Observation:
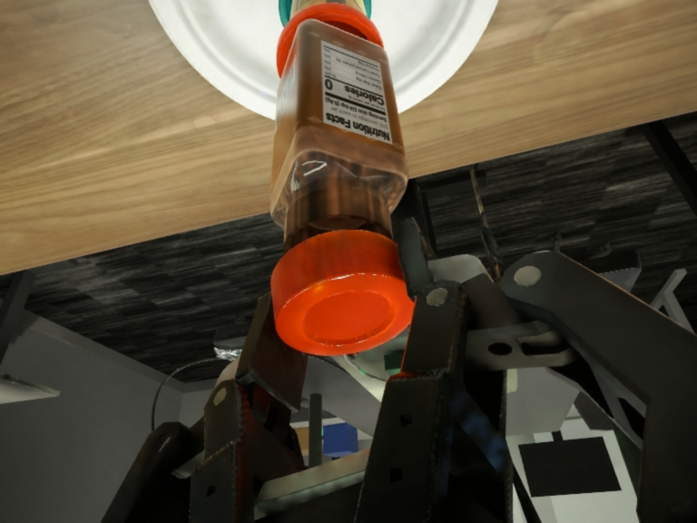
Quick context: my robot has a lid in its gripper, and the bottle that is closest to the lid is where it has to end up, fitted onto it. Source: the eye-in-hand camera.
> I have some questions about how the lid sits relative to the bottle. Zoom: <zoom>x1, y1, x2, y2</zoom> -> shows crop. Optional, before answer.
<zoom>230, 160, 430, 360</zoom>
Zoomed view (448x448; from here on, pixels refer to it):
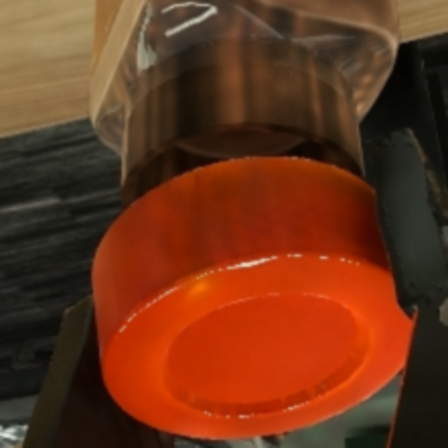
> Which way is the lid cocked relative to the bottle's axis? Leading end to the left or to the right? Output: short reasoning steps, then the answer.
Leading end at (246, 265)
10 mm back along its center line: (258, 322)
If it were straight, that would be at (249, 328)
The difference has a component of 8.8 px to the right
At about 7.22 px/mm, that's 8.8 / 7.22 = 1.2 mm
Its rear end leans asin(1.2 / 10) = 7° that way, so its leading end points to the left
Answer: left
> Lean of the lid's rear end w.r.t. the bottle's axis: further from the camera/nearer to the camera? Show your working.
If it were straight, the lid would be seen about 59° from end-on
It's seen about 52° from end-on
Its rear end leans 59 - 52 = 7° nearer to the camera, so its leading end points further from the camera
Answer: nearer
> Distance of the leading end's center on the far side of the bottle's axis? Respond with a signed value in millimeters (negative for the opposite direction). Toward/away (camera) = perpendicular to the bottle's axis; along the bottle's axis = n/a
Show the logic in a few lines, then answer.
Leading end at (246, 265), bottle at (244, 202)
Gap along the axis ≈ 11.2 mm
Pushed straight on, it lands at (243, 201)
Its miss has a component of 0.1 px nearer to the camera
Scale that way ≈ 3.76 px/mm
Offset = 0.1 / 3.76 = 0.0 mm
Answer: 0.0
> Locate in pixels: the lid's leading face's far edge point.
(253, 350)
